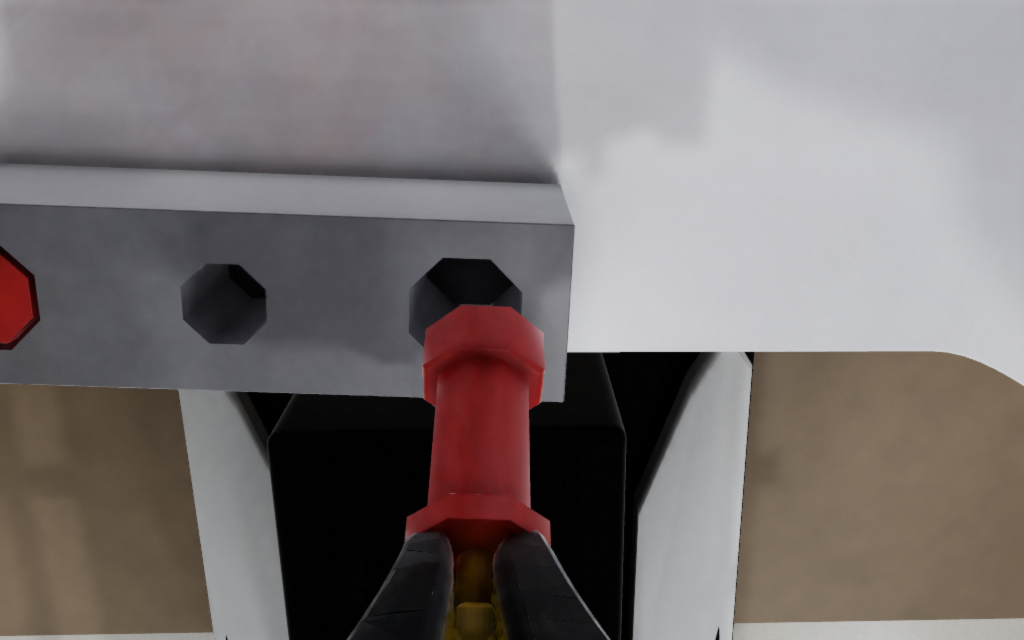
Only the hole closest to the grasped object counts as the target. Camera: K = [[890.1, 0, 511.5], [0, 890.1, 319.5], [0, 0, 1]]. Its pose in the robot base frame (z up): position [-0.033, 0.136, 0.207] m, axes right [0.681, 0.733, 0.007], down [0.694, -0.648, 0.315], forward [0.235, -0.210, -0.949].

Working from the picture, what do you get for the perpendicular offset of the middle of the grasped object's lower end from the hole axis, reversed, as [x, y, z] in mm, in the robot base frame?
[-1.0, -4.8, 0.0]
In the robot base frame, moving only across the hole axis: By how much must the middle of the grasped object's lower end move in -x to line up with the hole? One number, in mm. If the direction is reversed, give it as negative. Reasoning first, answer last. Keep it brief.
Move right ≈ -3.9 mm, along [0.76, 0.65, 0.00]
Move away from the camera ≈ 2.9 mm, along [0.65, -0.76, 0.00]
x: -3.9 × 0.76 + 2.9 × 0.65 = -1.1 mm
Answer: 1.1
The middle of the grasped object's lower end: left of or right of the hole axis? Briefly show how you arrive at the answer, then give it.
Leading end at (484, 343), hole at (465, 313)
Gap along the axis ≈ 24.1 mm
Pushed straight in, it lands at (487, 300)
Its miss has a component of 20.5 px right
Scale that way ≈ 5.24 px/mm
Offset = 20.5 / 5.24 = 3.9 mm
Answer: Right
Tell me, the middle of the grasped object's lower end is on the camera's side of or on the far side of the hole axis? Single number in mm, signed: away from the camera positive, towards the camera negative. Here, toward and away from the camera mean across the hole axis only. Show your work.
Leading end at (484, 343), hole at (465, 313)
Gap along the axis ≈ 24.1 mm
Pushed straight in, it lands at (487, 300)
Its miss has a component of 14.7 px towards the camera
Scale that way ≈ 4.99 px/mm
Offset = 14.7 / 4.99 = 2.9 mm
Answer: -2.9
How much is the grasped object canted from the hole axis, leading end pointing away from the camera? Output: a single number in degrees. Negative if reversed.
-26
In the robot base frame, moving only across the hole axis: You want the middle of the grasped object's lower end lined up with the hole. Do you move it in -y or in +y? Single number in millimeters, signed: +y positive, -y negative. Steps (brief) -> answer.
Move right ≈ -3.9 mm, along [0.76, 0.65, 0.00]
Move away from the camera ≈ 2.9 mm, along [0.65, -0.76, 0.00]
y: -3.9 × 0.65 + 2.9 × -0.76 = -4.7 mm
Answer: -4.7
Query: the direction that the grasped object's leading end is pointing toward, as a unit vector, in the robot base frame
[-0.31, 0.30, -0.90]
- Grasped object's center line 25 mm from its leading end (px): (480, 467)
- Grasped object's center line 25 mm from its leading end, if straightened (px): (480, 405)
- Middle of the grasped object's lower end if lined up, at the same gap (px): (459, 357)
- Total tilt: 26°
